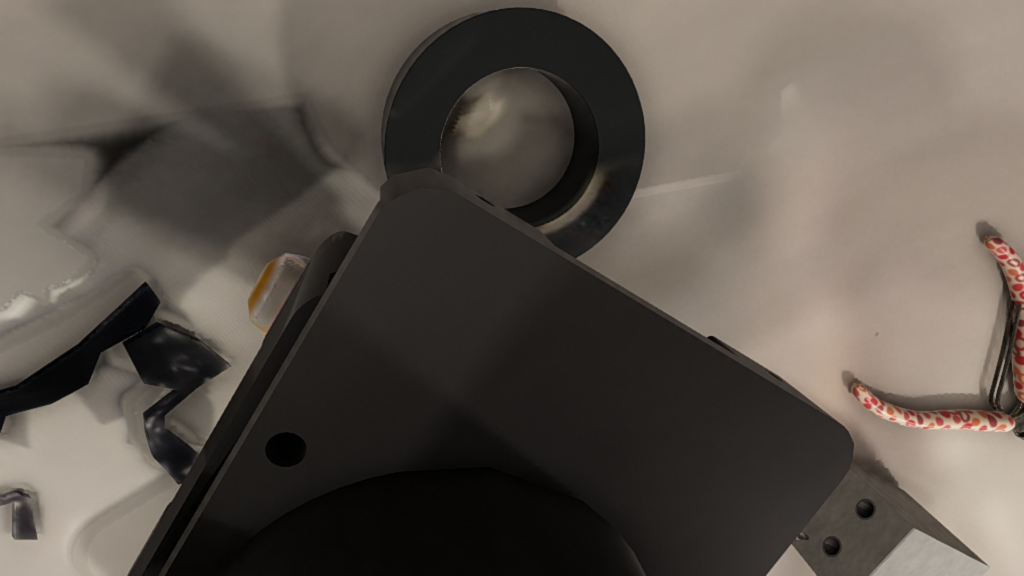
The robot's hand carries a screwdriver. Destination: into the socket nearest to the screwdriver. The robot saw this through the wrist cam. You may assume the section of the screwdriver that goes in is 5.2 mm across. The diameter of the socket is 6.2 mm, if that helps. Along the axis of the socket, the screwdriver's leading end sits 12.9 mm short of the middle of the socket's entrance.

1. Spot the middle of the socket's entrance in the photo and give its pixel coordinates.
(831, 546)

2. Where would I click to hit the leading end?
(807, 538)

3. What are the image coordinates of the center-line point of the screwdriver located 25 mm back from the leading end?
(760, 516)

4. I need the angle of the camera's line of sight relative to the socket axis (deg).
36

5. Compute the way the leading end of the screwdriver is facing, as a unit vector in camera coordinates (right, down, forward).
[0.81, 0.44, 0.38]

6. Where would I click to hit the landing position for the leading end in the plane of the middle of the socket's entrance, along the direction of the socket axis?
(830, 548)

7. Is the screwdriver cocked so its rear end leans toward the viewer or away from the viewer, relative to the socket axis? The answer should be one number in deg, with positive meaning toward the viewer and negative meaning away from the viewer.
0

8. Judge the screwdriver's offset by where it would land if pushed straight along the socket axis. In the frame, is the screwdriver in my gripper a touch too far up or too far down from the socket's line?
down

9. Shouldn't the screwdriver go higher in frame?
Yes

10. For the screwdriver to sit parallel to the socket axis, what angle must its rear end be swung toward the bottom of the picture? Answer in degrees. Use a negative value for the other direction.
0

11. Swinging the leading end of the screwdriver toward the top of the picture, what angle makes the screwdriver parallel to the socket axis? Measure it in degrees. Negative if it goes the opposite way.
0

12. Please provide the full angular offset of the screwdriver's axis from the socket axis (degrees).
0
